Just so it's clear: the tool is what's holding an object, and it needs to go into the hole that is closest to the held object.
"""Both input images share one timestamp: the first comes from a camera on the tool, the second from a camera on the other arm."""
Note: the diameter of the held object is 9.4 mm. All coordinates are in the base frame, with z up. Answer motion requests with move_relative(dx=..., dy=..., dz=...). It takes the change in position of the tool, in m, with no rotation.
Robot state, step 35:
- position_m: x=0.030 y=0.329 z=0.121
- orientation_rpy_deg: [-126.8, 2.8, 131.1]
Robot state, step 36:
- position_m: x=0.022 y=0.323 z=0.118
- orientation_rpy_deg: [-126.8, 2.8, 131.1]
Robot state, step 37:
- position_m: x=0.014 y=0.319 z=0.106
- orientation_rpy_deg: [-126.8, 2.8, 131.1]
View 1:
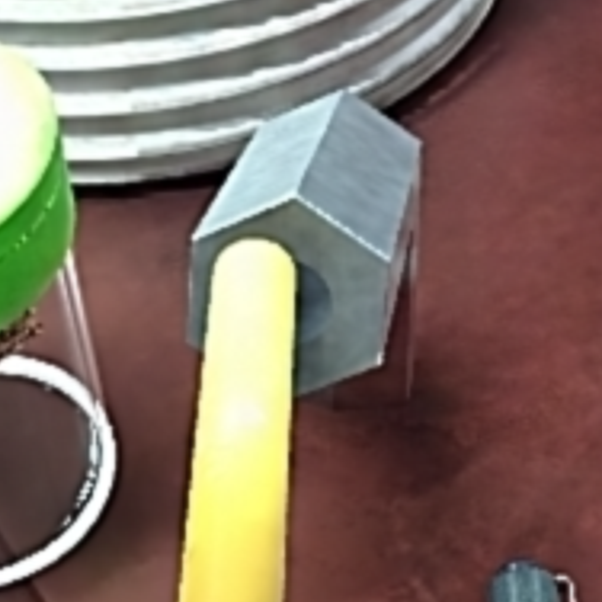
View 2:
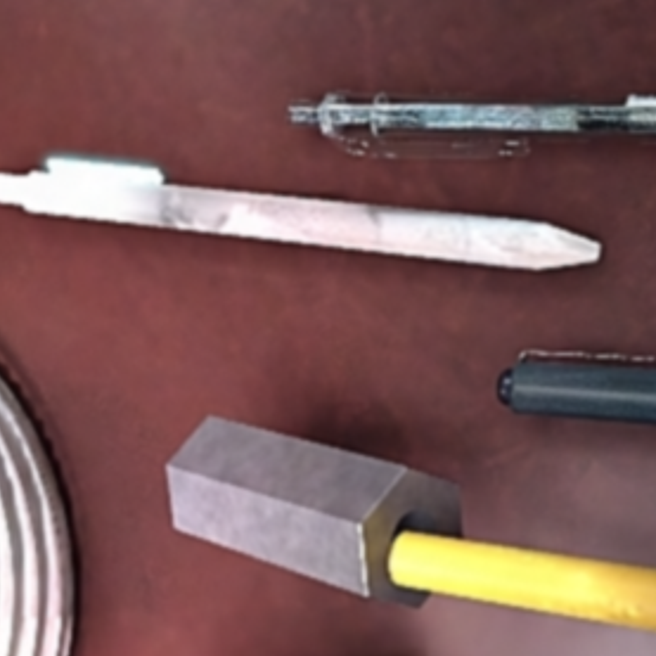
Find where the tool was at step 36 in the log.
x=0.022 y=0.323 z=0.118
